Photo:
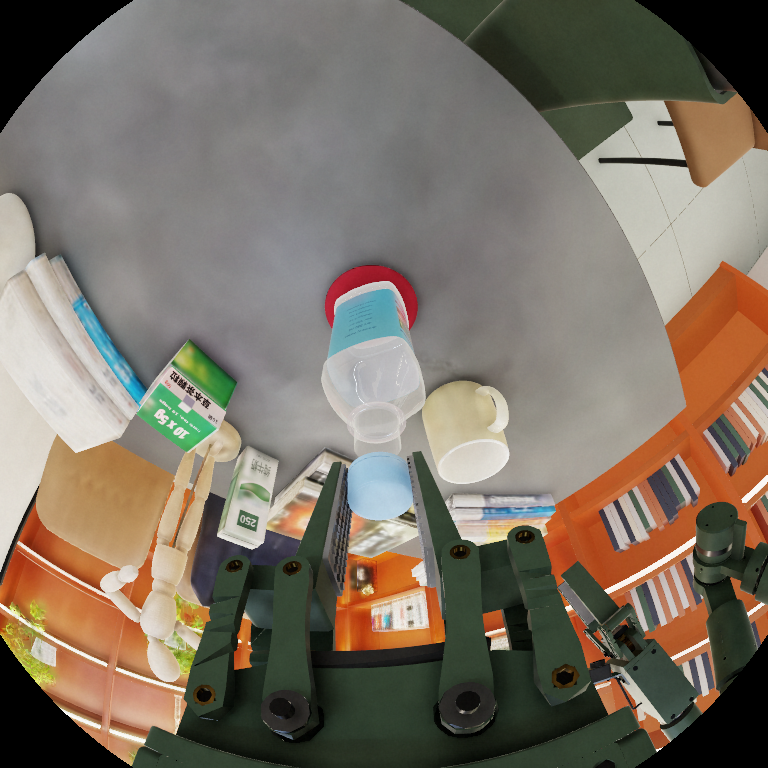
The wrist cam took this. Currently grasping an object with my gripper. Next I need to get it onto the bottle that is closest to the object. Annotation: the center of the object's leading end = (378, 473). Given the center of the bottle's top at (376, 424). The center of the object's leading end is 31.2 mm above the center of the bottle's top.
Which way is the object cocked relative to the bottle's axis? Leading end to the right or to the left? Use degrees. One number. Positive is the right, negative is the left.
-1
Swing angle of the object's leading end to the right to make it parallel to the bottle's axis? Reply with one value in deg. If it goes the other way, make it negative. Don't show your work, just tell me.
1
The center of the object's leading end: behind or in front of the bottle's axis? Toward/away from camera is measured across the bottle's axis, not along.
Behind
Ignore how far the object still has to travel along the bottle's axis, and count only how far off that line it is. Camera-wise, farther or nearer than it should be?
Farther
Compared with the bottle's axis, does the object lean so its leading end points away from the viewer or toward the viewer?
Away
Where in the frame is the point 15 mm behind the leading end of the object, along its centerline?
(380, 496)
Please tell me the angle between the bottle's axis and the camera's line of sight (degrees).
47°
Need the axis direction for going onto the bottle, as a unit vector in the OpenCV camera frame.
[-0.05, -0.63, 0.77]
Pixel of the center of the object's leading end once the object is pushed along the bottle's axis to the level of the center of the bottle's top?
(376, 429)
